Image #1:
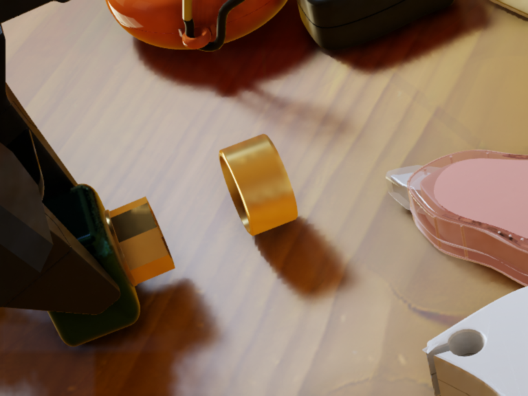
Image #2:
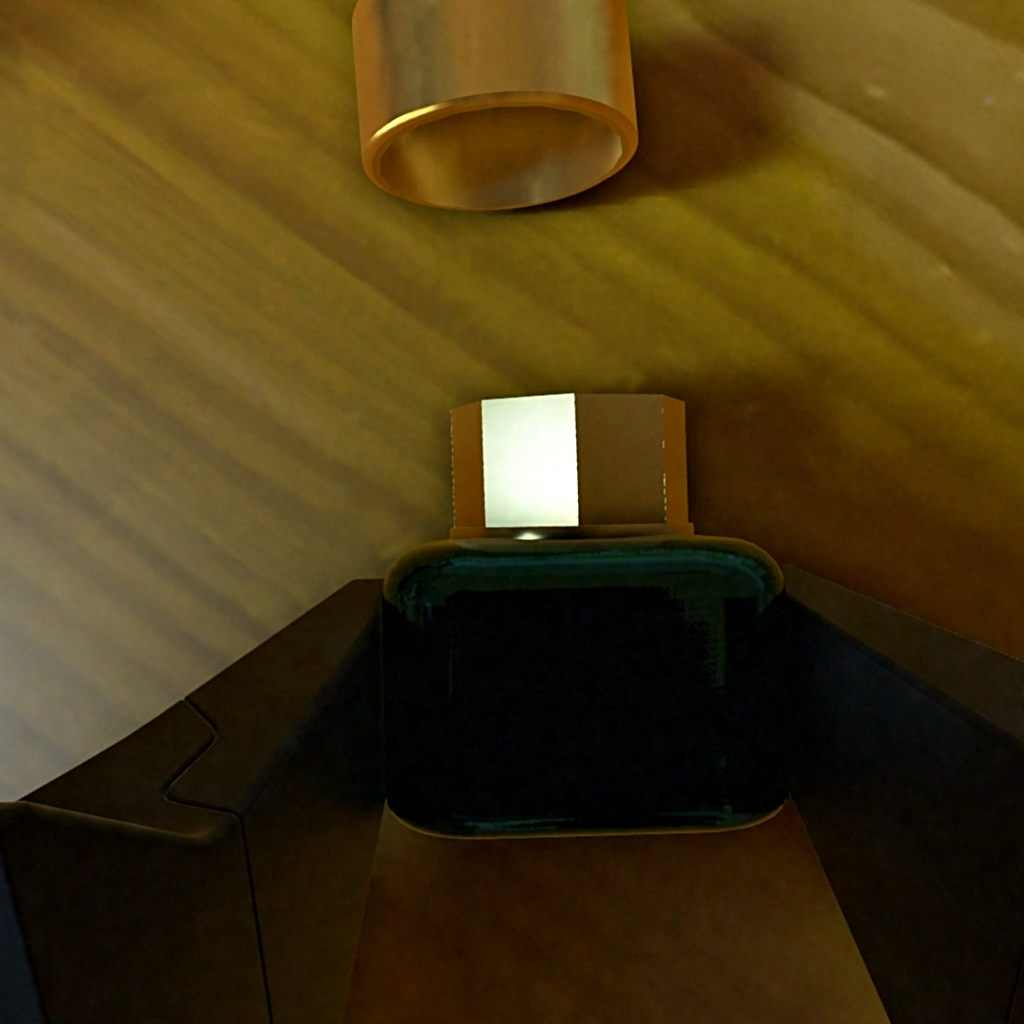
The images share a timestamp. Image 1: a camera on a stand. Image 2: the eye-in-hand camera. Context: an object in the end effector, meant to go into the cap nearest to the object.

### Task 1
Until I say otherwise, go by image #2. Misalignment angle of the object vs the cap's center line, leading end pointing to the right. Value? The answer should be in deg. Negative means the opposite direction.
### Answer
4

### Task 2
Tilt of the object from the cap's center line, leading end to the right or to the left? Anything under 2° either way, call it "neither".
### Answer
right

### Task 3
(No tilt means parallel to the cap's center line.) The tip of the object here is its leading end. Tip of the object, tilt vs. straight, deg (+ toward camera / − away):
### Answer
3°

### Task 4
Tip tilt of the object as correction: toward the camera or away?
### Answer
As correction, the tip should be tilted 3° away from the camera.

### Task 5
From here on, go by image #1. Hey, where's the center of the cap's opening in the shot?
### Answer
x=234, y=193

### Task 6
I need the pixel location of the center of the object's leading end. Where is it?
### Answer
x=161, y=231

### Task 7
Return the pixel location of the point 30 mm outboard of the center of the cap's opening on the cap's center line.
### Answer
x=149, y=226

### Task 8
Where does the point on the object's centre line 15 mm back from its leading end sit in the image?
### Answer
x=118, y=248

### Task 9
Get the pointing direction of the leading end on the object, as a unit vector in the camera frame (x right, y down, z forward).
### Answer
[0.93, -0.36, 0.05]

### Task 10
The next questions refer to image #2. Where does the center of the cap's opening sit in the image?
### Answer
x=500, y=162

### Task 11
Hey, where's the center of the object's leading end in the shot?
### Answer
x=567, y=402

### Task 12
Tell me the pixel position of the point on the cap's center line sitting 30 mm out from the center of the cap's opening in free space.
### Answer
x=523, y=430

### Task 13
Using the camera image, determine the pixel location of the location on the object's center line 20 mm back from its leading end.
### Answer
x=571, y=584

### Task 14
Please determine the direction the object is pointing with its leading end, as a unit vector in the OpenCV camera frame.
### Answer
[-0.02, -1.00, 0.01]

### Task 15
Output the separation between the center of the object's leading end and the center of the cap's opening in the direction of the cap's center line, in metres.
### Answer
0.0273

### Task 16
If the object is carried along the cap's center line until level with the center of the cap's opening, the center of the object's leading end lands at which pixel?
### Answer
x=546, y=159

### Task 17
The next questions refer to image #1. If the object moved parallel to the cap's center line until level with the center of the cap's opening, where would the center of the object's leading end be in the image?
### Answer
x=239, y=201

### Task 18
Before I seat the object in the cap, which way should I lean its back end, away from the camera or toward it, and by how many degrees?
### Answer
Toward the camera, by 4 degrees.

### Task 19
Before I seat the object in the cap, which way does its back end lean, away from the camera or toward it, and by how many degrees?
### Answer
Away from the camera, by 4 degrees.
